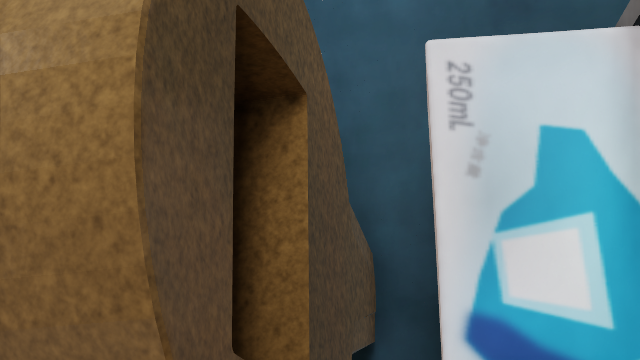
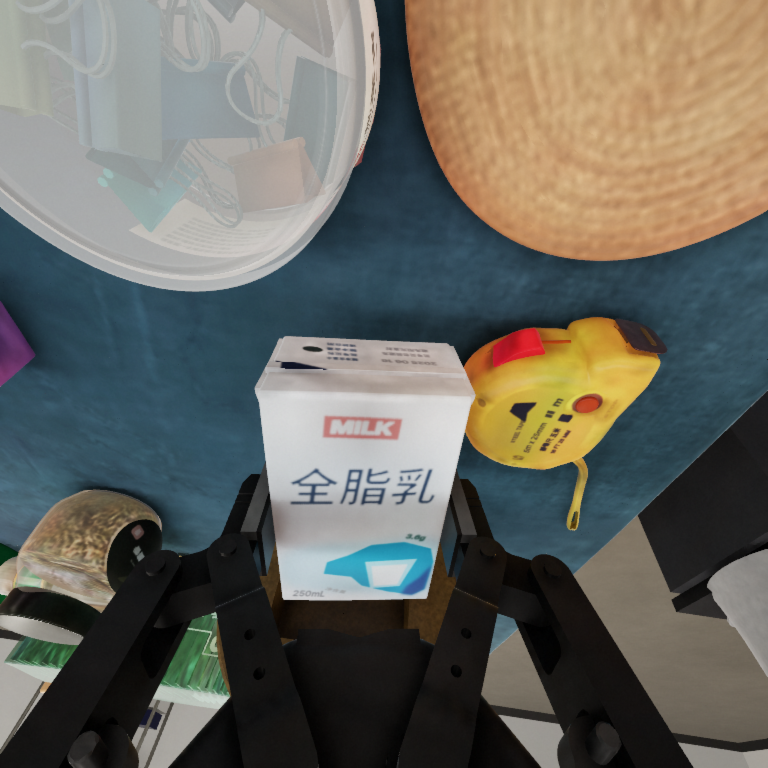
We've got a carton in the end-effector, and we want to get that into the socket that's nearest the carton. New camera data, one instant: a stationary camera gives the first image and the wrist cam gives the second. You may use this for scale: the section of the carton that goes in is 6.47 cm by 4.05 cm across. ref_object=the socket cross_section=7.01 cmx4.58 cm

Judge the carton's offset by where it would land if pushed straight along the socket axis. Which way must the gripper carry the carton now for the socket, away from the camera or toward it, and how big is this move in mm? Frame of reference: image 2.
Toward the camera, 4 mm.
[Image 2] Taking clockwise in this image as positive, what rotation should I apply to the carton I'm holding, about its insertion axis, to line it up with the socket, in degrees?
+7°
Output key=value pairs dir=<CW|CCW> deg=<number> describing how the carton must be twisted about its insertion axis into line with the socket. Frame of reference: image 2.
dir=CW deg=7
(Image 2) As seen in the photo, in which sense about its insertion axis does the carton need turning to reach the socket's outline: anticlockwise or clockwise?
clockwise
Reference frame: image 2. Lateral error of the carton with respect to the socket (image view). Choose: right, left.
Right
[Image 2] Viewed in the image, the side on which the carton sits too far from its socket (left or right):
Right
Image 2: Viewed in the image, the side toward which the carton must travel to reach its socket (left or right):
Left
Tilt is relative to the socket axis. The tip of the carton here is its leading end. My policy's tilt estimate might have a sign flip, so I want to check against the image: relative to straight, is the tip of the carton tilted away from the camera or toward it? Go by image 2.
The tip is tilted toward the camera.
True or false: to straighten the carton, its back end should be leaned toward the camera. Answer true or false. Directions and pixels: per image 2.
true
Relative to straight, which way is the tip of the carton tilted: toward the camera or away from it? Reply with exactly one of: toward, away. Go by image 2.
toward
